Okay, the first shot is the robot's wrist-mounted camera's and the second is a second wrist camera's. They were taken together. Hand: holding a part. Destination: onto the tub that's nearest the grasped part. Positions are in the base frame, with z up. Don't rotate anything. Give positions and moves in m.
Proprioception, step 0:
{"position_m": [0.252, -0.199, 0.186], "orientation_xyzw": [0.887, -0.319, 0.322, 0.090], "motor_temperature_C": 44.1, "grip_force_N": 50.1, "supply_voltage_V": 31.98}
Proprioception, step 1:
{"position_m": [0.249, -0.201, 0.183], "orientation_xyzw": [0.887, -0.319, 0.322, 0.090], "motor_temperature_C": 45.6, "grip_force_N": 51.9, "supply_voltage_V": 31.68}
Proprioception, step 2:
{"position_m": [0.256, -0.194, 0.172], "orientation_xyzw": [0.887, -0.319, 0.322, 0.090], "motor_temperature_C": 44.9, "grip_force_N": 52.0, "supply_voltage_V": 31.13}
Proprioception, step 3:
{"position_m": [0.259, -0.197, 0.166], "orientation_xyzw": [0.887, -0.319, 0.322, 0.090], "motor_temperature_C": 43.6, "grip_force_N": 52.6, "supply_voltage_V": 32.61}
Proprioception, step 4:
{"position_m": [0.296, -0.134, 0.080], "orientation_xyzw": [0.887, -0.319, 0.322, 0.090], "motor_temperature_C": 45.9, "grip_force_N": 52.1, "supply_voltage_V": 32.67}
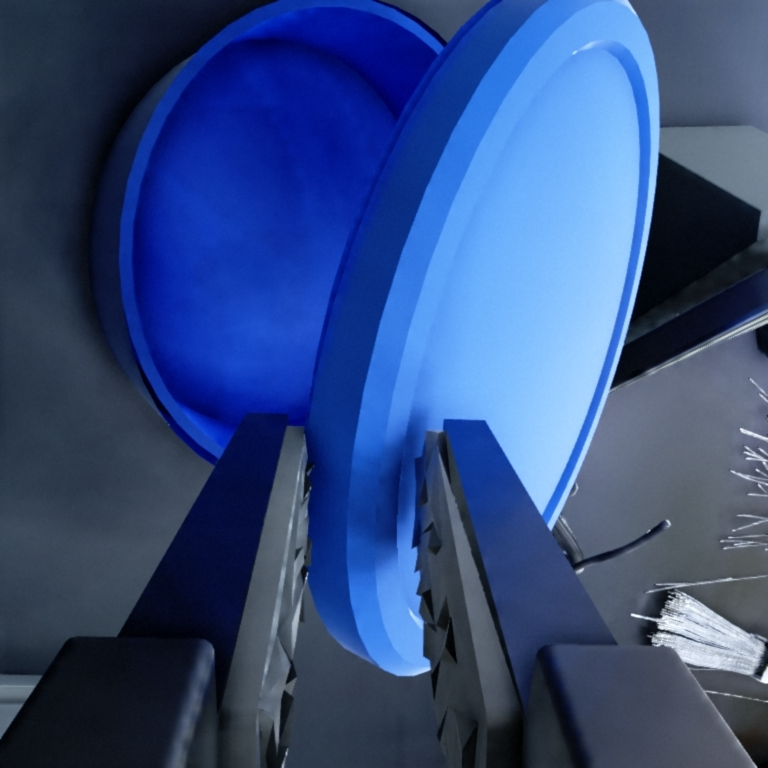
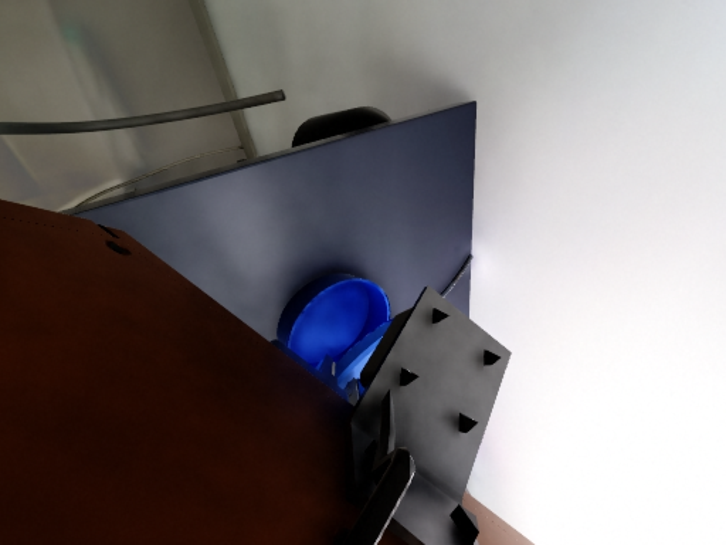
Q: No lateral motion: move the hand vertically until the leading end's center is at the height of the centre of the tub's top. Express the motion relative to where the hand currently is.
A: [0.000, 0.000, -0.039]
